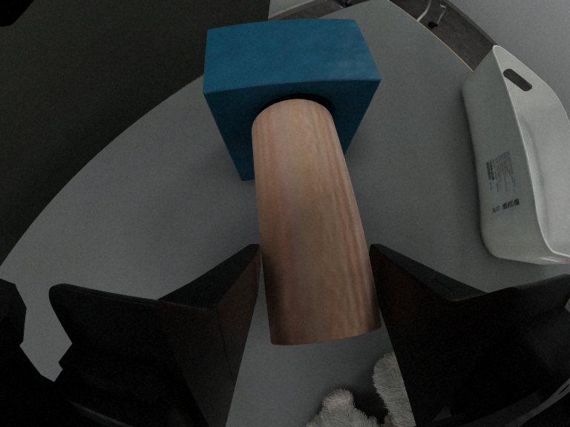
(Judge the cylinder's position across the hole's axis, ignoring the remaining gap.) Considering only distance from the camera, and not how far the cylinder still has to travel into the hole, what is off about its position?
It is too close to the camera
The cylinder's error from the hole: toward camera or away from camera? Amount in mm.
Toward camera, 2 mm.
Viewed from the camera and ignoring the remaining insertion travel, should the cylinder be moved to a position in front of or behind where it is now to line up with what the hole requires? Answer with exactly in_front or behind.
behind
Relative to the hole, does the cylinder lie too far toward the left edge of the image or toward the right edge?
It lies too far toward the left edge.
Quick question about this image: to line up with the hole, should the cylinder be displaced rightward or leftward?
It should be displaced rightward.
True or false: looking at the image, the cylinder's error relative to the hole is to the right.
False
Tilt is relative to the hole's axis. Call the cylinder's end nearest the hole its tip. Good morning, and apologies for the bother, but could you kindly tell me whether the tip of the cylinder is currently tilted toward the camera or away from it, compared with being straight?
Away
